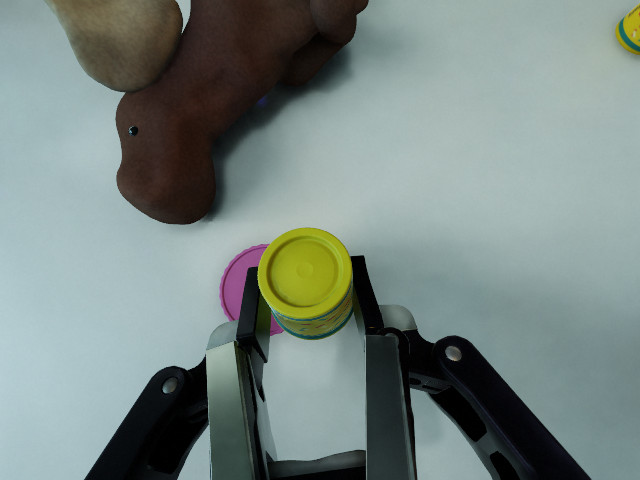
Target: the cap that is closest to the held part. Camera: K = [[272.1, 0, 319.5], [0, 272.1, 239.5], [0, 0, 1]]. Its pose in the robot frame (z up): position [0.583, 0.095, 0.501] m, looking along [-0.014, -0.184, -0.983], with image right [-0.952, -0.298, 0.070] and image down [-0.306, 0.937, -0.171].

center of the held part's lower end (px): [313, 295]
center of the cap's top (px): [266, 288]
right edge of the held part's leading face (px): [356, 293]
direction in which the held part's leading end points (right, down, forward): [0.05, 0.40, 0.91]
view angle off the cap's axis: 7 degrees

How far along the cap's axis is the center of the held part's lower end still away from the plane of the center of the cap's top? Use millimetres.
Hard to tell from nearly end-on: about 2 to 19 mm. A side view would settle it.
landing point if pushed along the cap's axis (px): [312, 294]
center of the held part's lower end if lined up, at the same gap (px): [263, 288]

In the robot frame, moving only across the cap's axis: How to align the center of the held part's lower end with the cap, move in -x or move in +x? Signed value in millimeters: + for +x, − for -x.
26.7

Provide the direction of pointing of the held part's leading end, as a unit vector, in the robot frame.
[-0.18, 0.19, -0.96]

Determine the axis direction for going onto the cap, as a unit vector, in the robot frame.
[0.00, 0.00, -1.00]

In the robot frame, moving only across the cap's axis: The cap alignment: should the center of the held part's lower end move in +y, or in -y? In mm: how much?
+y, 4.8 mm

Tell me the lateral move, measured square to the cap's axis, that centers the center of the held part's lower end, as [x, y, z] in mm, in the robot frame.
[26.7, 4.8, 0.0]

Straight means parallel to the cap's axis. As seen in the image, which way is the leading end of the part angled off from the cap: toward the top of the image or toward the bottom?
bottom

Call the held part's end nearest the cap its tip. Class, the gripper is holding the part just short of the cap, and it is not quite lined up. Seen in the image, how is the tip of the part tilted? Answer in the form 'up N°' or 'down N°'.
down 14°

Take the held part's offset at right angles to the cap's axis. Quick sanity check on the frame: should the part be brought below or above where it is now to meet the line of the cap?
Above

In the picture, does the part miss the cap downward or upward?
It misses downward in the picture.

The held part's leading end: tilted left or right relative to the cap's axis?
right

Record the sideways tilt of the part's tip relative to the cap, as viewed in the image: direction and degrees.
Right, 7°
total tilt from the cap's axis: 15 degrees
